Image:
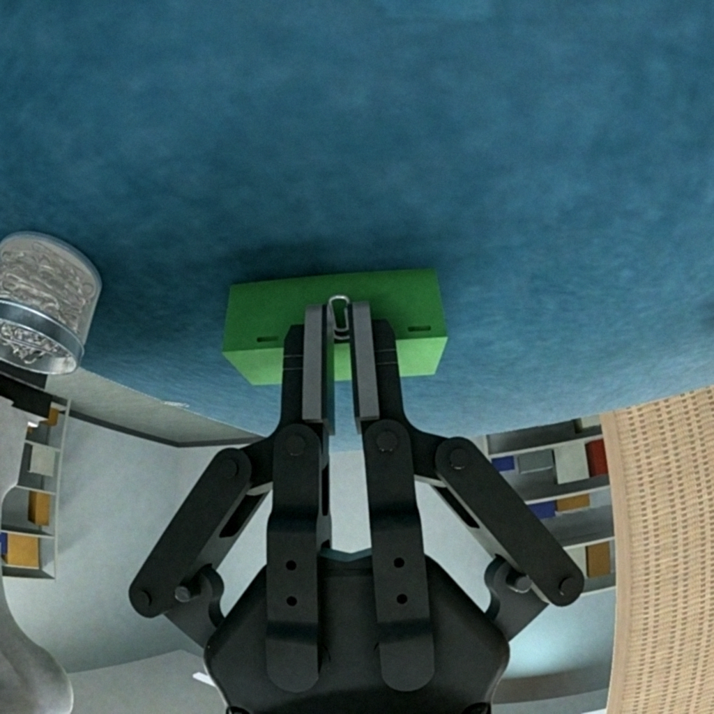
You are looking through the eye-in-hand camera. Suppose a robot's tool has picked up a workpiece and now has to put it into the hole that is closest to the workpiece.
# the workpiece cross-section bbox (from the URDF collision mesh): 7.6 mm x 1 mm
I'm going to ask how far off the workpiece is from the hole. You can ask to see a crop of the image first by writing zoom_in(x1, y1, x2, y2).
zoom_in(280, 270, 380, 370)
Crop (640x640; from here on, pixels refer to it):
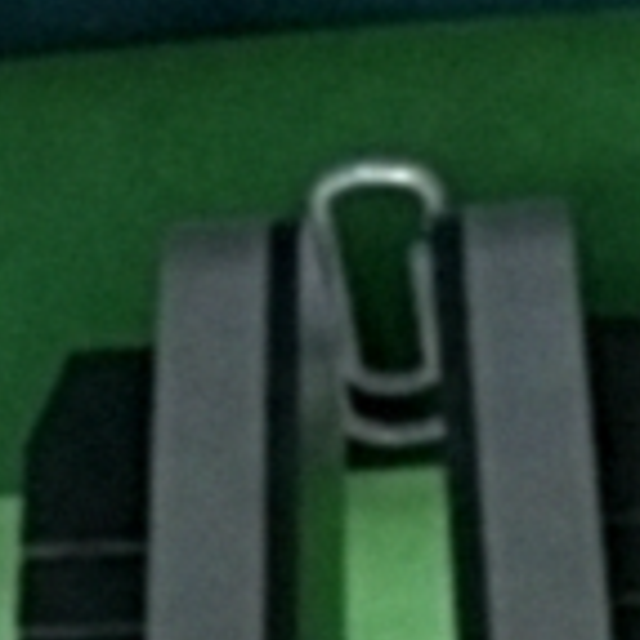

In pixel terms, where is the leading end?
(405, 437)

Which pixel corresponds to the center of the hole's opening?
(397, 405)

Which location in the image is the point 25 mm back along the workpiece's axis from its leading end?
(366, 208)

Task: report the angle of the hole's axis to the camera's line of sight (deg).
28°

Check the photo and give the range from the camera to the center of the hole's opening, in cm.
13.5 cm

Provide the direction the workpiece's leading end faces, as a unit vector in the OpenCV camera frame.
[0.04, 0.40, 0.92]

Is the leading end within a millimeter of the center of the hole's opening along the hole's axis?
Yes

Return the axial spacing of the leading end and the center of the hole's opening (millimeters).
0.2 mm

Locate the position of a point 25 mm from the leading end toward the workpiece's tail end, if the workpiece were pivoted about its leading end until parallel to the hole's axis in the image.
(355, 209)

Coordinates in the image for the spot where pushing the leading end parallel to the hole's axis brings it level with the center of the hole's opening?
(405, 438)

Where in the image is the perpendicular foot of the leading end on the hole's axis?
(397, 404)

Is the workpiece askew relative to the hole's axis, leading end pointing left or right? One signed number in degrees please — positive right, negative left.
-1

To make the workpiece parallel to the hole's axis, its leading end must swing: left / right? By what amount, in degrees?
Right, 1°

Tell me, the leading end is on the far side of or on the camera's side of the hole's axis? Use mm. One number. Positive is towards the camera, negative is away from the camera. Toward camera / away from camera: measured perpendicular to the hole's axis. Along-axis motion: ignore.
2.2

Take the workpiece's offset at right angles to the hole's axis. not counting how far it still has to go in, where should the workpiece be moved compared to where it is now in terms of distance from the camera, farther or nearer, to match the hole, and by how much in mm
farther, 2.2 mm
